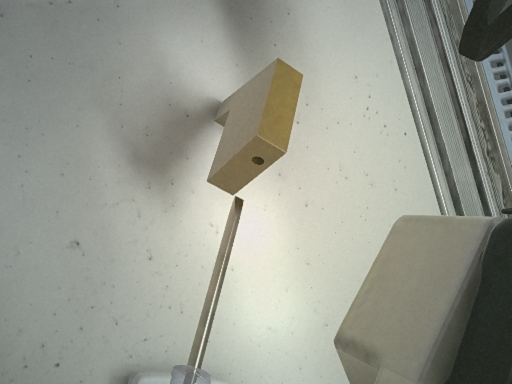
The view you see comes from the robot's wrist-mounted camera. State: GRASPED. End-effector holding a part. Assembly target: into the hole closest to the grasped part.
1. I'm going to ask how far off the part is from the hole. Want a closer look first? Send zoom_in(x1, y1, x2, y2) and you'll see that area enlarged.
zoom_in(170, 130, 300, 260)
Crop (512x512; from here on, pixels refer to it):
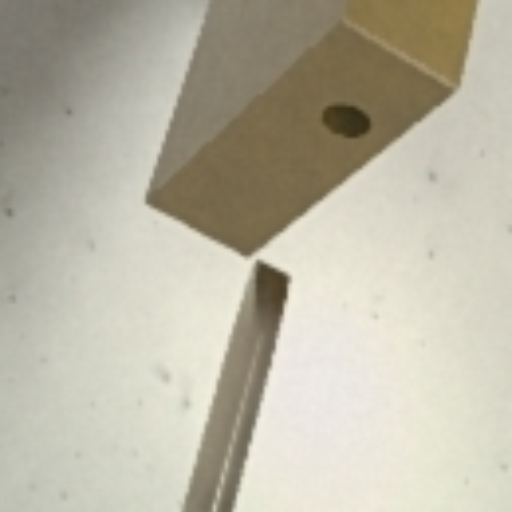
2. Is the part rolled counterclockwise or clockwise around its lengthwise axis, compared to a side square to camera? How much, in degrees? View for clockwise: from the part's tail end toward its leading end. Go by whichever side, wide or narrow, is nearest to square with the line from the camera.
Can't tell exactly from this view: probably between 36° clockwise and 2° clockwise. A closer look or another angle would help.
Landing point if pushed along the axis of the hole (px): (311, 124)
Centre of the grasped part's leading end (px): (272, 268)
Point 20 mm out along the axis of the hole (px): (309, 265)
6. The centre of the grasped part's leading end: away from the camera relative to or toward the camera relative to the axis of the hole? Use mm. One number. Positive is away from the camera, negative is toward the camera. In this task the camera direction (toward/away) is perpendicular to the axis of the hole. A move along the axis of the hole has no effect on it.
2
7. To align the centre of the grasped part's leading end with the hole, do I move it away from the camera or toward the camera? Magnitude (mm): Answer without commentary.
Toward, 2 mm
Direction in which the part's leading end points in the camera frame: [0.20, -0.80, 0.57]
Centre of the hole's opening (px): (346, 120)
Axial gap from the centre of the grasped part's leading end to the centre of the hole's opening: 20 mm
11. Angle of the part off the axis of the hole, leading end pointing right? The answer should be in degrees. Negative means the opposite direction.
0
